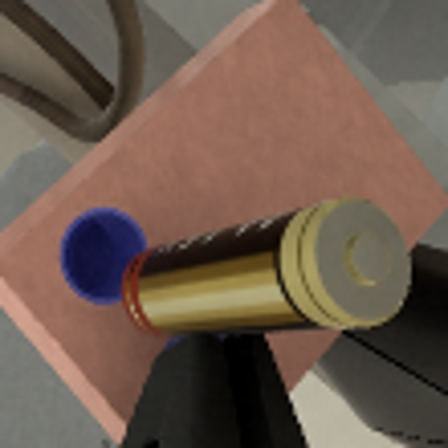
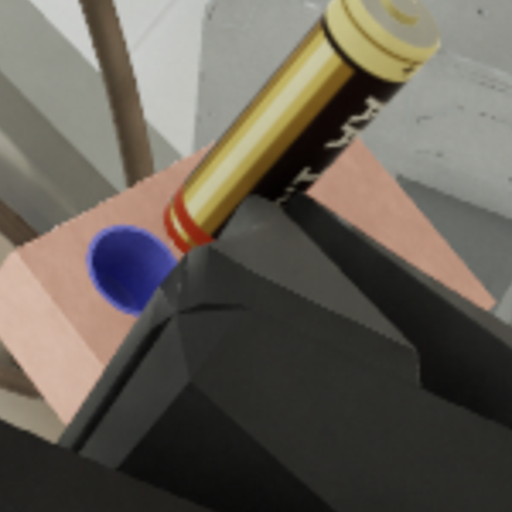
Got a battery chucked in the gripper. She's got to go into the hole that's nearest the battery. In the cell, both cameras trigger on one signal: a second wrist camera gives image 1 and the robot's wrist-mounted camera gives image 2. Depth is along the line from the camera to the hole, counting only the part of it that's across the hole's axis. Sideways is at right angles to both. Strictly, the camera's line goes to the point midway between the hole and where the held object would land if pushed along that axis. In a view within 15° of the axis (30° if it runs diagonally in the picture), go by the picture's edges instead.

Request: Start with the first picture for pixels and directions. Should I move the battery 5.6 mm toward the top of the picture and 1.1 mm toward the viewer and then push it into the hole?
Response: Not yet. Swing the battery's rear end 6.7° toward the bottom of the picture and 2.8° toward the viewer, pivoting on its leading end. Then make that move, and slide it straight in.
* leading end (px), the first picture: (159, 292)
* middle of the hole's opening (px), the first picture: (104, 255)
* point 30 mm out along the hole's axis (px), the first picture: (177, 256)
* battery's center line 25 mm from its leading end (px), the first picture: (246, 278)
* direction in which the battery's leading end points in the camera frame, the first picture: [-0.39, 0.28, 0.88]
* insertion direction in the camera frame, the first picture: [-0.34, 0.17, 0.93]
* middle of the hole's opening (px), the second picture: (134, 270)
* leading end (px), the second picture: (202, 234)
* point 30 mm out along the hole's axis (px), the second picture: (221, 173)
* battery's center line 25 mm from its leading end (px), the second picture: (294, 128)
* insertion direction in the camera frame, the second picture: [-0.49, 0.58, 0.65]
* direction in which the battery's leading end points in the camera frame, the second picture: [-0.53, 0.65, 0.55]
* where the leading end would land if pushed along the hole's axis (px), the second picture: (139, 301)
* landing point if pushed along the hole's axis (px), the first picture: (108, 287)
